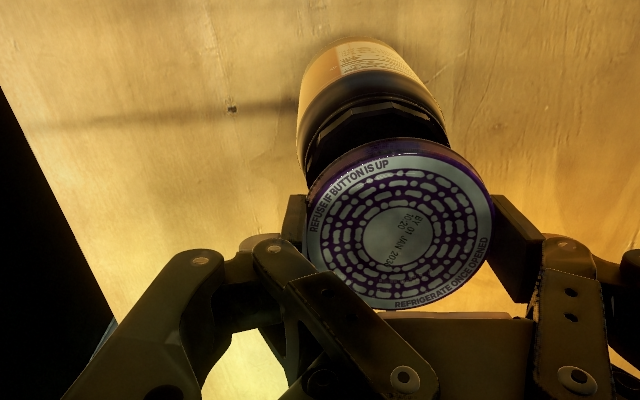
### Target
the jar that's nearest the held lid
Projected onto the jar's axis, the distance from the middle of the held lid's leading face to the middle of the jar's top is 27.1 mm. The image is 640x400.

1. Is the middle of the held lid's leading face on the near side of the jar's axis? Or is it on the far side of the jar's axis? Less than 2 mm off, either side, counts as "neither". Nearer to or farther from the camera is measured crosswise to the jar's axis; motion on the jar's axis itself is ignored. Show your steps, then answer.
Leading end at [394, 224], jar at [380, 178]
Gap along the axis ≈ 27.1 mm
Pushed straight on, it lands at [383, 188]
Its miss has a component of 10.3 px to the far side
Scale that way ≈ 2.13 px/mm
Offset = 10.3 / 2.13 = 4.8 mm
So: far side
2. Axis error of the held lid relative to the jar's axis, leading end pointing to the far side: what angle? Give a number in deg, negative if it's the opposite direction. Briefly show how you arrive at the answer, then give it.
If it were straight, the held lid would be seen about 35° from end-on
It's seen about 34° from end-on
Its tail end leans 35 - 34 = 1° to the near side, so its leading end points to the far side
So: 1
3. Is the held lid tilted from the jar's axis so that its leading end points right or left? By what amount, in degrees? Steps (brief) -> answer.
Leading end at [394, 224]
10 mm back along its center line: [398, 240]
If it were straight, that would be at [399, 240]
The difference has a component of 0.3 px left
At about 2.99 px/mm, that's 0.3 / 2.99 = 0.1 mm
Its tail end leans asin(0.1 / 10) = 1° that way, so its leading end points right
So: 1 degree right
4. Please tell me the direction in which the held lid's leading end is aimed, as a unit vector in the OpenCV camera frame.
[0.00, -0.49, 0.87]
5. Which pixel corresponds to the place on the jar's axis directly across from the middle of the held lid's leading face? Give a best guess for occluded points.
[390, 213]
